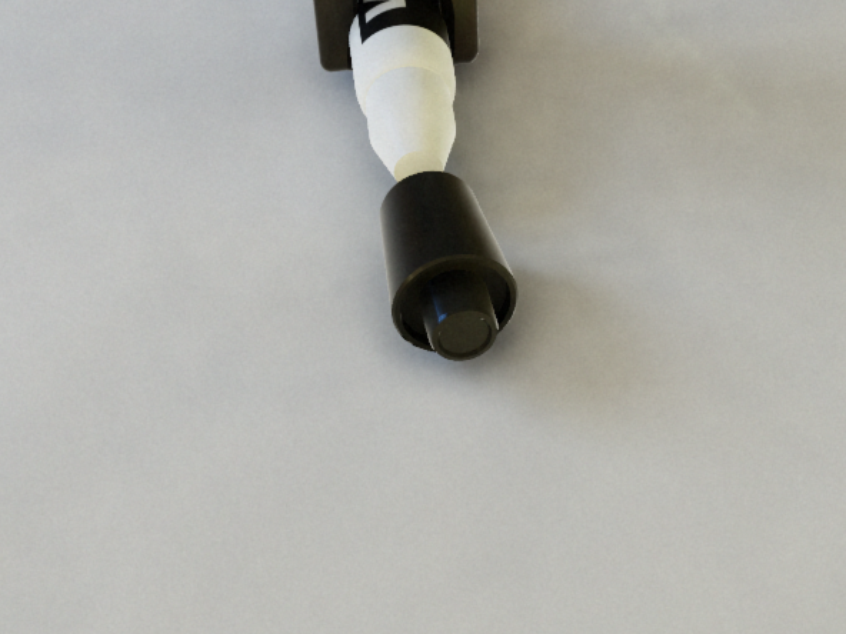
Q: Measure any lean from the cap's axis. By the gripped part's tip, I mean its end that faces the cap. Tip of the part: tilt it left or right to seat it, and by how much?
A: Right by 5°
